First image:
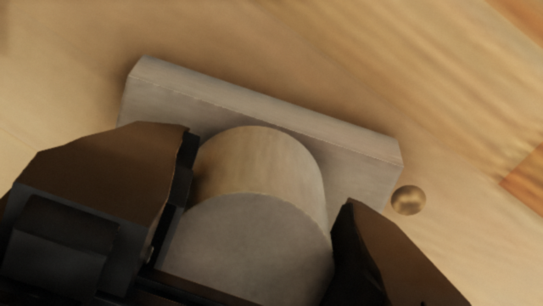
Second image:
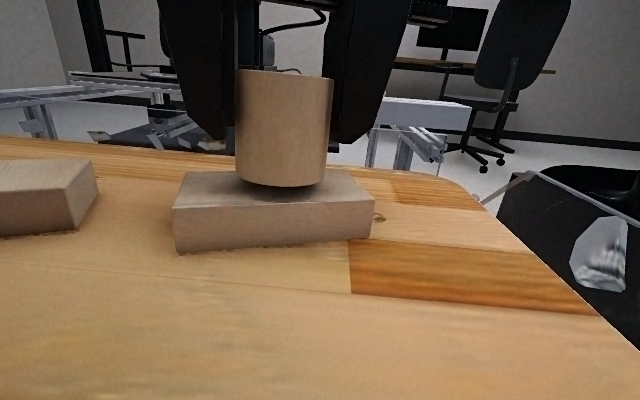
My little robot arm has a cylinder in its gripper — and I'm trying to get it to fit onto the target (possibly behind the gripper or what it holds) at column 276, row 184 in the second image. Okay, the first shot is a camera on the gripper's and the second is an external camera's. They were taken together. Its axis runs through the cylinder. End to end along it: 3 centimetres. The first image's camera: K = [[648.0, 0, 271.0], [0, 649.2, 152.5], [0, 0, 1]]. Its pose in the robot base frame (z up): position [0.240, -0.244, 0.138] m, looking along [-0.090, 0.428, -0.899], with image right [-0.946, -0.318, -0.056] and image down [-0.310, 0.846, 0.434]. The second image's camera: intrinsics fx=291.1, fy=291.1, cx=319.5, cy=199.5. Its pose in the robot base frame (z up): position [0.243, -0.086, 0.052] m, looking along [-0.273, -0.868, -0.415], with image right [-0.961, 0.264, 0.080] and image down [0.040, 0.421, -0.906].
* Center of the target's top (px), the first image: (247,180)
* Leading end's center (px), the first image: (253,190)
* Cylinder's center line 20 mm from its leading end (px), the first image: (249,239)
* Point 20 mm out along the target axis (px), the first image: (237,231)
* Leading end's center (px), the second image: (281,172)
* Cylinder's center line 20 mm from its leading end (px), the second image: (283,110)
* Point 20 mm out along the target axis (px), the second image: (277,124)
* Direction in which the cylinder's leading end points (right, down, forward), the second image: [-0.09, 0.93, 0.35]
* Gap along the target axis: 4.0 mm
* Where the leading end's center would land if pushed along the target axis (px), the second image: (280,184)
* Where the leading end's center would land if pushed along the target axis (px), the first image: (254,181)

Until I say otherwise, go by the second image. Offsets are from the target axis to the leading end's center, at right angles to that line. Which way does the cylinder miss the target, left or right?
right

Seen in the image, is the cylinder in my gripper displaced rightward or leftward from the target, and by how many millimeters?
Rightward, 1.5 mm

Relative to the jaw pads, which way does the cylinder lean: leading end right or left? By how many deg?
0 deg

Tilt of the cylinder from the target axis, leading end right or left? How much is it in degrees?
1 deg left

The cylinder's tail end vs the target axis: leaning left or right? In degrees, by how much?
1 deg right

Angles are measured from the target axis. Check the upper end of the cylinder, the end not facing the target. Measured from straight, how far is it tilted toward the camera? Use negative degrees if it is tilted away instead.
-4°

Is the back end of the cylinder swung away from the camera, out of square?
Yes
